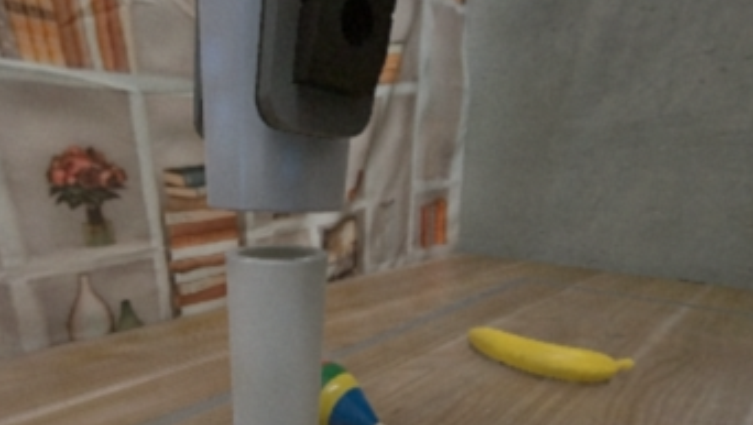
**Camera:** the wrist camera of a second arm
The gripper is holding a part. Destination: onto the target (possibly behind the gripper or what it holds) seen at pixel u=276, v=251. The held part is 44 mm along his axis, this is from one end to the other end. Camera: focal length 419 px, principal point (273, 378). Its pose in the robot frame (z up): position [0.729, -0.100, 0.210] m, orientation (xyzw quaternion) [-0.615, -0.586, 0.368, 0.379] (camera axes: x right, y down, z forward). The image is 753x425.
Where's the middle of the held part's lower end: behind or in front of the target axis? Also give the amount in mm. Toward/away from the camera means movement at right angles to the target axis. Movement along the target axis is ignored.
Can't tell exactly from this view: somewhere between 6.0 mm in front and 8.0 mm behind. I'd look again from closer, or from another side.
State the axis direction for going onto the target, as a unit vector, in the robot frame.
[0.00, 0.00, -1.00]
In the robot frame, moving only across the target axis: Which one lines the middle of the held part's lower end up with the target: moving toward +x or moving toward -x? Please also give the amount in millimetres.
Can't tell exactly from this view: probably between 11.0 mm -x and 3.0 mm +x. A closer look or another angle would help.
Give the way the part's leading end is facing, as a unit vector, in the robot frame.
[0.01, -0.03, -1.00]
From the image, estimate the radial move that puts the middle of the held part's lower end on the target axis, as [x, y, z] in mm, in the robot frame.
[0.1, 0.2, 0.0]
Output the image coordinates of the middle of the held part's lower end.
(275, 208)
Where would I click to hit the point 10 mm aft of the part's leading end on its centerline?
(276, 163)
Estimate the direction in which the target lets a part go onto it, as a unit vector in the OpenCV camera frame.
[0.01, 0.90, 0.44]
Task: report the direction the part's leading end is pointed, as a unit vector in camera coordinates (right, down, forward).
[-0.02, 0.90, 0.43]
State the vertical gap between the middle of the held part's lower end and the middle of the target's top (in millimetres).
10.6 mm
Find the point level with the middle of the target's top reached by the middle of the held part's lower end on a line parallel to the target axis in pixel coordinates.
(275, 251)
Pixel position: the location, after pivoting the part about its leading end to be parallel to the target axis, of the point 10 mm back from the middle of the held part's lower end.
(275, 163)
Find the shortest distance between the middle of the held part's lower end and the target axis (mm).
0.2 mm
